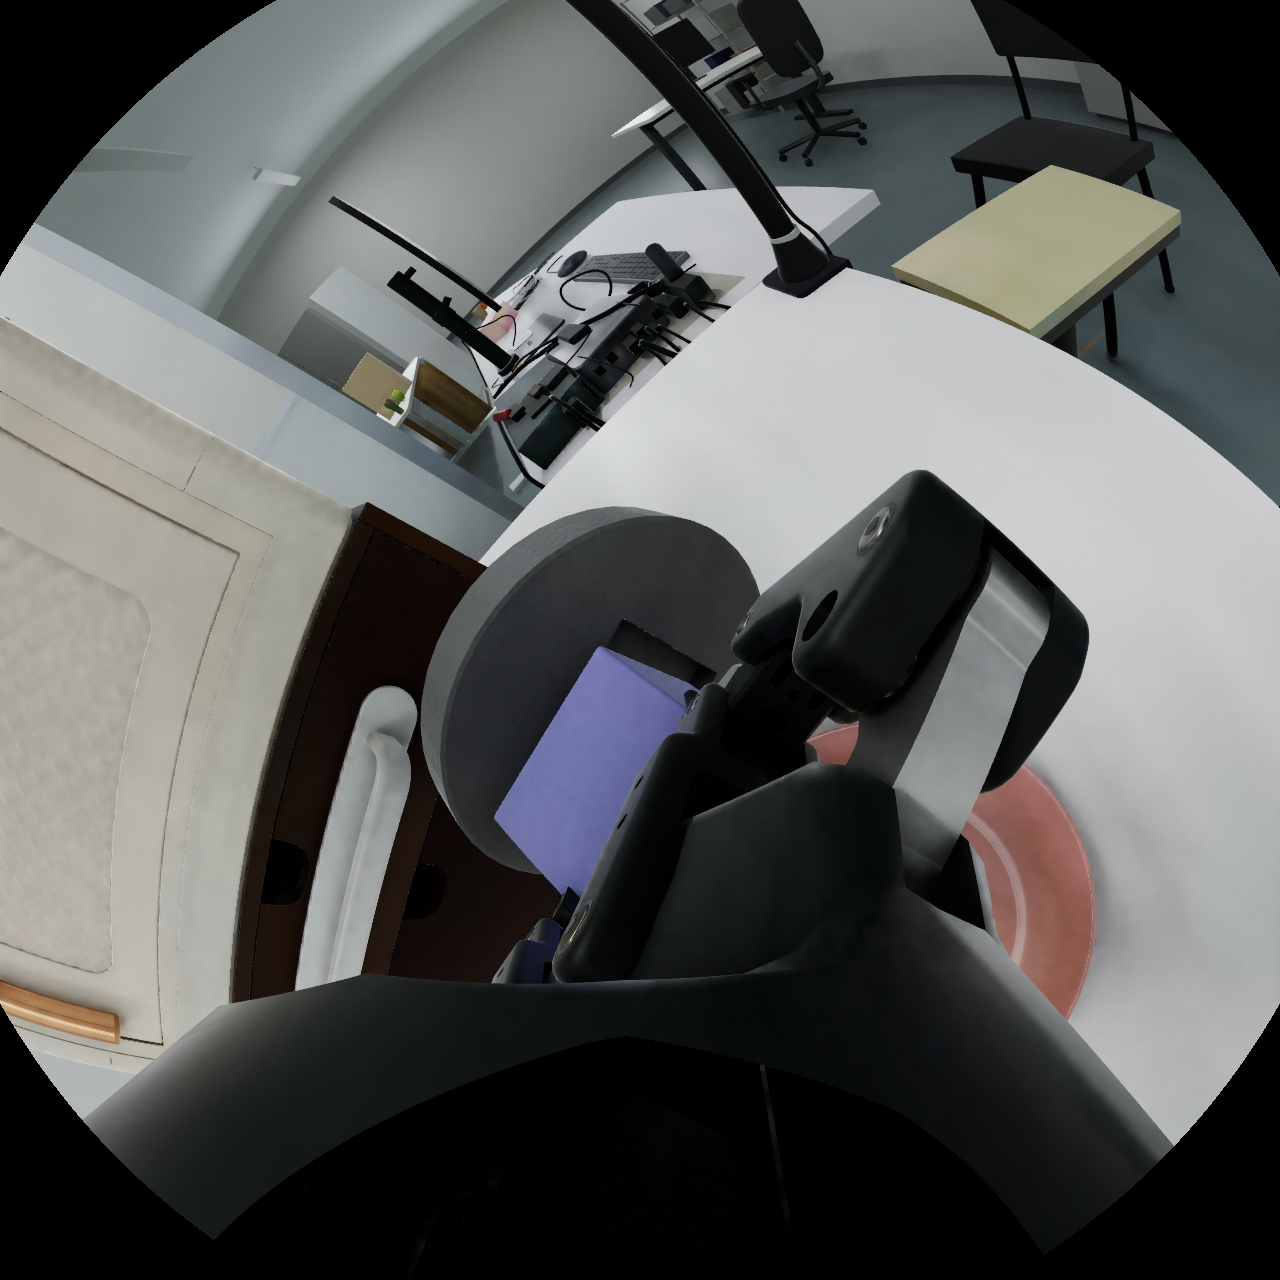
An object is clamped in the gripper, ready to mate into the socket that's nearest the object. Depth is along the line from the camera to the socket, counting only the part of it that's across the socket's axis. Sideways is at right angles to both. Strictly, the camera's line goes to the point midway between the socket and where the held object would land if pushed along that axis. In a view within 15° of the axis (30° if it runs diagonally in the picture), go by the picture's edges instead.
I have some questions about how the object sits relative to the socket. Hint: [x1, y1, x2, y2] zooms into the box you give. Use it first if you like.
[280, 350, 860, 930]
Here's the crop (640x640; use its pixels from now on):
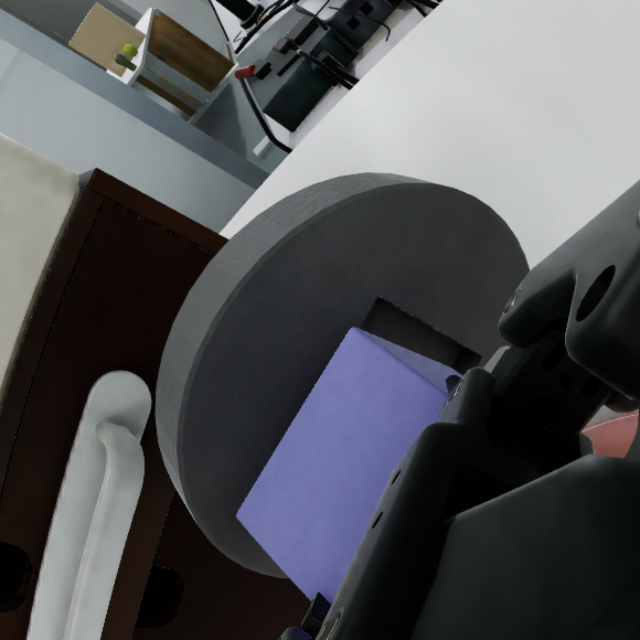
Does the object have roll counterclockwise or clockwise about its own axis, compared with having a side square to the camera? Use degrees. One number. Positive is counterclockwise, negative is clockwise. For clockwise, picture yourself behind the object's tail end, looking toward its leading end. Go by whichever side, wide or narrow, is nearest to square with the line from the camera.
18
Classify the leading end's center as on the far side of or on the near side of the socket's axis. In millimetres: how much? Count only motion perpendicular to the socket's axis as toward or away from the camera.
24.0 mm to the near side
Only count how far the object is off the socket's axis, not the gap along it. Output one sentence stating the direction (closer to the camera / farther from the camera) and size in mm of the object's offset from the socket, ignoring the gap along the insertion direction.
The object is 24.0 mm closer to the camera.
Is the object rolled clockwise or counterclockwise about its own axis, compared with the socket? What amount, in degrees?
1° counterclockwise
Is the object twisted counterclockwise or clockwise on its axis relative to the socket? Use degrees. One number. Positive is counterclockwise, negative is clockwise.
1
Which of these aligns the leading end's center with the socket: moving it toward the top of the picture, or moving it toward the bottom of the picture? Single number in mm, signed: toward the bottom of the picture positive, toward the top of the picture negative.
-14.4
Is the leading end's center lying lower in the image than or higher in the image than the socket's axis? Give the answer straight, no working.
lower
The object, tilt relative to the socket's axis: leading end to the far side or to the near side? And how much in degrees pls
14° to the near side
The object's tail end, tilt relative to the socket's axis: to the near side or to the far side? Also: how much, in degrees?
14° to the far side
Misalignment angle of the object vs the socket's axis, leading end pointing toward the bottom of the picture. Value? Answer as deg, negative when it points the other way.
-1
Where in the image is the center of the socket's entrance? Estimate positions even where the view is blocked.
[393, 407]
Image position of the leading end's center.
[353, 434]
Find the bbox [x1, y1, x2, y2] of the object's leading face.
[232, 324, 450, 516]
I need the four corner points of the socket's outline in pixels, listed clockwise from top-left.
[378, 295], [482, 356], [404, 492], [283, 467]
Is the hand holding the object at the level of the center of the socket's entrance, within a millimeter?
no
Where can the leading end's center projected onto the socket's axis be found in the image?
[422, 428]
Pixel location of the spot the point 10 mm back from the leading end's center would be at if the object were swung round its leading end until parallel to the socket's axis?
[374, 452]
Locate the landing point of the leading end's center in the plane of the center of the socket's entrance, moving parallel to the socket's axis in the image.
[325, 410]
